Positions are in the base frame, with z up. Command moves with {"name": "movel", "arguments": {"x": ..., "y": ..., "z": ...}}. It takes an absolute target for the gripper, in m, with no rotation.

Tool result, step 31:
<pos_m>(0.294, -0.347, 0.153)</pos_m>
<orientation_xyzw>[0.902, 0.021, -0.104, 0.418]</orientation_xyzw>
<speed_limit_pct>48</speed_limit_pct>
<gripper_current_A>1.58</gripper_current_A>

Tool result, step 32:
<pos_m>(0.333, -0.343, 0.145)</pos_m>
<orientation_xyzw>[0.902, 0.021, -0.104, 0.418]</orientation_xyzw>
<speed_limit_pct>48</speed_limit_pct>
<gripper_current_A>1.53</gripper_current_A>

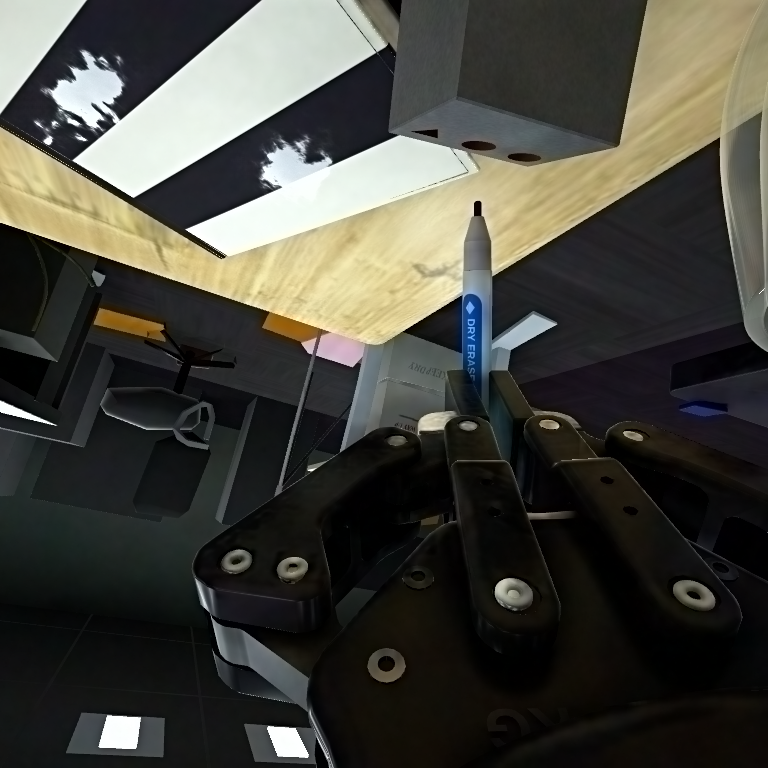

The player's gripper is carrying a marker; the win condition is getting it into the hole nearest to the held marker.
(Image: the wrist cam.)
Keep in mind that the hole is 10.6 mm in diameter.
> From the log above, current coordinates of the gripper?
(0.333, -0.343, 0.145)
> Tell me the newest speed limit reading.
48%
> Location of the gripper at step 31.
(0.294, -0.347, 0.153)
